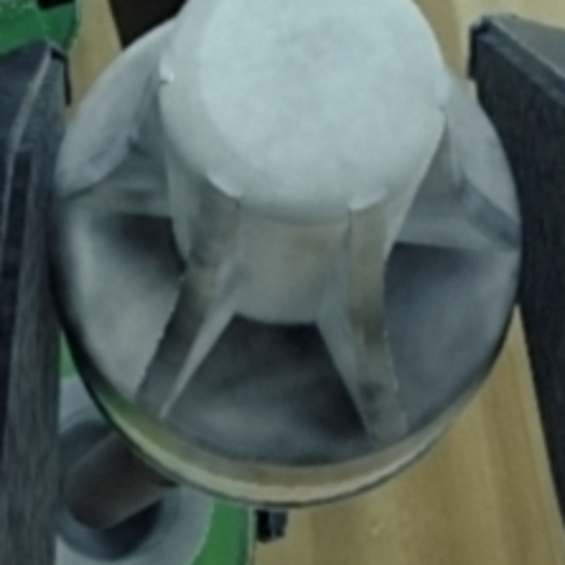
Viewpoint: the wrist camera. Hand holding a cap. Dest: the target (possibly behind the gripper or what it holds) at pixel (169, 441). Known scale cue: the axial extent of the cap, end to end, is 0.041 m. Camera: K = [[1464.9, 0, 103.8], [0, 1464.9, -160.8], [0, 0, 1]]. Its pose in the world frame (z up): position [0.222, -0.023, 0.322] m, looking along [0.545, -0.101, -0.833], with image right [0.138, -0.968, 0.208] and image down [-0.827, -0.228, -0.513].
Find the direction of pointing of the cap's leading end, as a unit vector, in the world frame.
[0.10, -0.26, -0.96]
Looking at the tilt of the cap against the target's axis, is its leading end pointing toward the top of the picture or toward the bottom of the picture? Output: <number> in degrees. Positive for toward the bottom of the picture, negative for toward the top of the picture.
-4
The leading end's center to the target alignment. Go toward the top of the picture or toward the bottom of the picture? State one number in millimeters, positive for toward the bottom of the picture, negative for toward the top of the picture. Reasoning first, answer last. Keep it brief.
Leading end at [271, 276], target at [169, 441]
Gap along the axis ≈ 34.3 mm
Pushed straight on, it lands at [149, 383]
Its miss has a component of 57.3 px toward the top of the picture
Scale that way ≈ 12.52 px/mm
Offset = 57.3 / 12.52 = 4.6 mm
Final answer: 4.6
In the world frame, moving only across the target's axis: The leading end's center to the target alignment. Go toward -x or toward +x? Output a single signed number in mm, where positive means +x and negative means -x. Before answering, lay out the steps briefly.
Move to the right ≈ 1.6 mm, along [0.14, -0.99, 0.00]
Move toward the bottom of the picture ≈ 4.6 mm, along [-0.99, -0.14, 0.00]
x: 1.6 × 0.14 + 4.6 × -0.99 = -4.3 mm
Final answer: -4.3
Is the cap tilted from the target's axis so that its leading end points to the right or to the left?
right
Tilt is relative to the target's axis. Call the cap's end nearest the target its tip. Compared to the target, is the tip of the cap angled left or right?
Right.
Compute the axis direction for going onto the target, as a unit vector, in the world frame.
[0.00, 0.00, -1.00]
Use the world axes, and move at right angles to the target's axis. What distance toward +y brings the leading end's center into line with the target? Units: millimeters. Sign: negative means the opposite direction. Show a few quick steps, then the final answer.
Move to the right ≈ 1.6 mm, along [0.14, -0.99, 0.00]
Move toward the bottom of the picture ≈ 4.6 mm, along [-0.99, -0.14, 0.00]
y: 1.6 × -0.99 + 4.6 × -0.14 = -2.2 mm
Final answer: -2.2
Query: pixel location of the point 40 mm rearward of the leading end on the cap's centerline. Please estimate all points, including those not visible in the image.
[302, 77]
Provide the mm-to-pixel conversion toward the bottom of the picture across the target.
12.8
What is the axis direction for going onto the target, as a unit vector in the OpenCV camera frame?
[-0.21, 0.51, 0.83]
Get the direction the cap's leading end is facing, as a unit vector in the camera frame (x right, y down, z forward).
[0.07, 0.47, 0.88]
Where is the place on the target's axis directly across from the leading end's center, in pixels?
[299, 349]
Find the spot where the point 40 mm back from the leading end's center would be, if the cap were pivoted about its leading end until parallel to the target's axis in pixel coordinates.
[554, 29]
